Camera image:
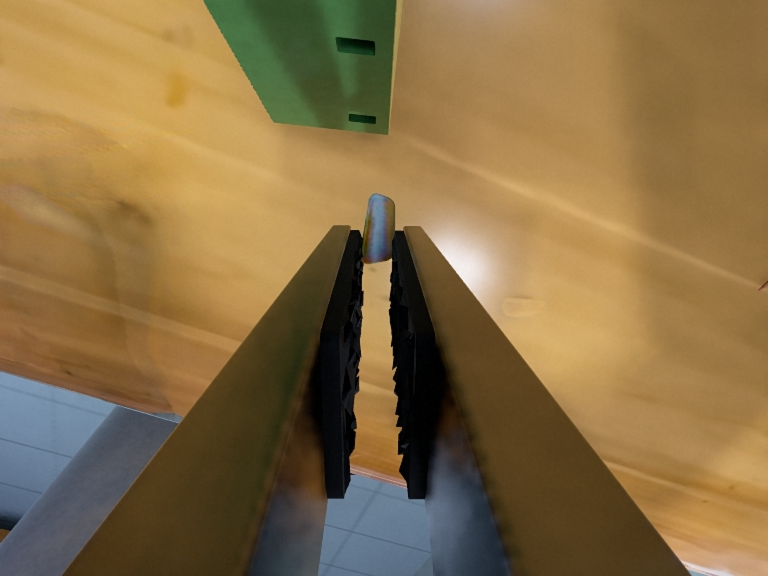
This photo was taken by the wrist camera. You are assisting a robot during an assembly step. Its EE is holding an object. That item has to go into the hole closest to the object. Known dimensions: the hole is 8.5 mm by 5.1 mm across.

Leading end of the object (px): (382, 194)
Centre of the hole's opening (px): (355, 46)
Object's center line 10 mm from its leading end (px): (377, 240)
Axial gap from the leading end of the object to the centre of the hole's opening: 31.4 mm
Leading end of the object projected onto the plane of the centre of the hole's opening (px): (396, 52)
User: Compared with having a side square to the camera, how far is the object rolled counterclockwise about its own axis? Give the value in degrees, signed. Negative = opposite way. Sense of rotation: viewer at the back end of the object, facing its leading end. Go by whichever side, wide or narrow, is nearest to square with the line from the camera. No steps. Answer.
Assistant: -7
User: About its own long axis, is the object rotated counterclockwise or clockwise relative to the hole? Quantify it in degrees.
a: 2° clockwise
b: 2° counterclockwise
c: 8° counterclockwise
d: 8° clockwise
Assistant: d
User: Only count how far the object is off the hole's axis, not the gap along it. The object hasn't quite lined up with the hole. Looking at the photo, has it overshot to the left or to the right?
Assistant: It has overshot to the right.
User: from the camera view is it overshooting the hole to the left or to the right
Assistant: to the right
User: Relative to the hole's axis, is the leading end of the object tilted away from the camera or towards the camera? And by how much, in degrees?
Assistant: 7° towards
